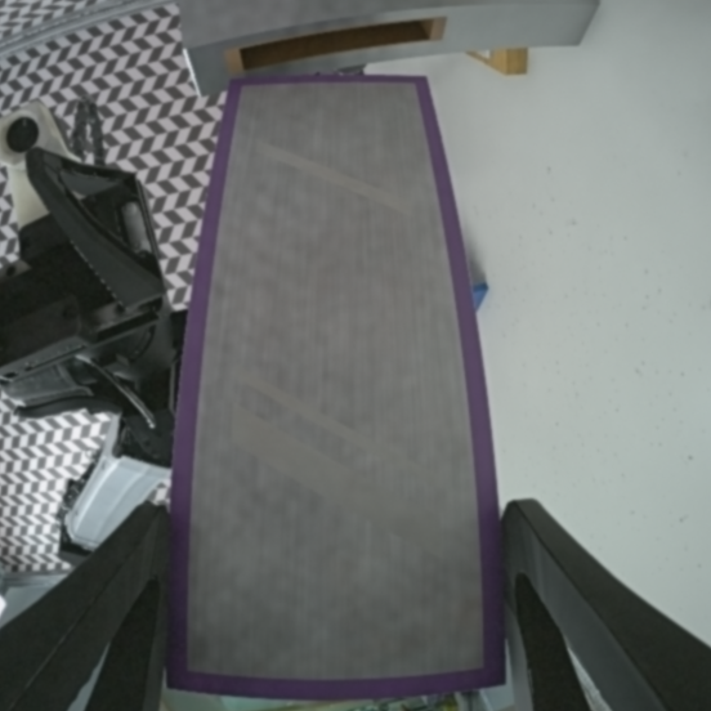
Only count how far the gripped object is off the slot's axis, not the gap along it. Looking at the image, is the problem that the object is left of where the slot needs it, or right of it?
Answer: It's left of it.
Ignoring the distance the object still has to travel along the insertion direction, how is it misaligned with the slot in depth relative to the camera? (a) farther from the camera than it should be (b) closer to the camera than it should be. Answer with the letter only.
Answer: a
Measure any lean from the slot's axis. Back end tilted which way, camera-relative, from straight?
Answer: Toward the camera.
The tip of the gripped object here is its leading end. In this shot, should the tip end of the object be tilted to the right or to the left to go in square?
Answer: It should be tilted to the left.
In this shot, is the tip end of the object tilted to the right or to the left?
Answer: It's tilted to the right.
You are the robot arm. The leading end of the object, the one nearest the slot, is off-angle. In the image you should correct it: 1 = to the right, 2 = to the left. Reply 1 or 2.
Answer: 2
